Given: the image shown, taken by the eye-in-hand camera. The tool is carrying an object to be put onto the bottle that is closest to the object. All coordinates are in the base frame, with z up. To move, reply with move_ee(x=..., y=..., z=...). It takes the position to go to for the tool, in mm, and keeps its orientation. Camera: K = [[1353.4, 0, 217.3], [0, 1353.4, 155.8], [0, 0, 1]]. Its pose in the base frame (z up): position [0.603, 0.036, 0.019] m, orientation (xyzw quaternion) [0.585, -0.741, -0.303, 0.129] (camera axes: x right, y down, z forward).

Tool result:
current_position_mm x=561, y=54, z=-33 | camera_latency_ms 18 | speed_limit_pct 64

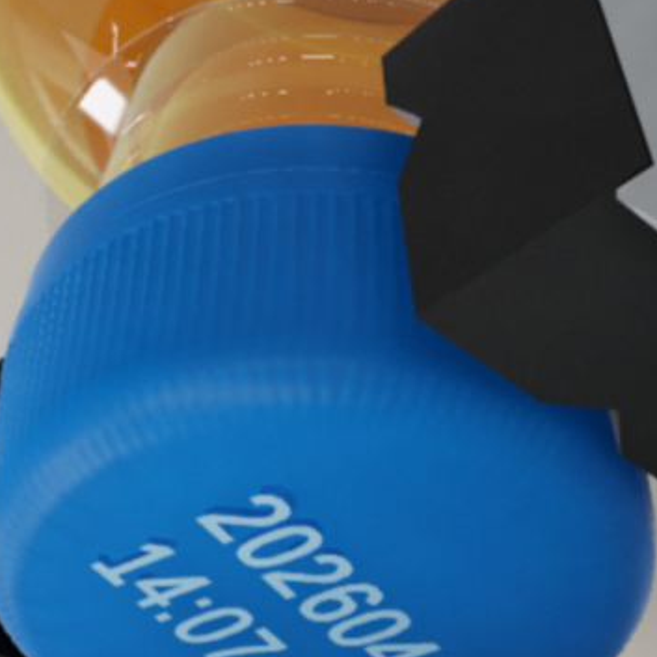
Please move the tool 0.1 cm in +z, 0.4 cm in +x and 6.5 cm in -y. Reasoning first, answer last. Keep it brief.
Now at x=561, y=54, z=-33
Move by x=4, y=-65, z=1
x: 561 + 4 = 565
y: 54 - 65 = -11
z: -33 + 1 = -32
Answer: move_ee(x=565, y=-11, z=-32)
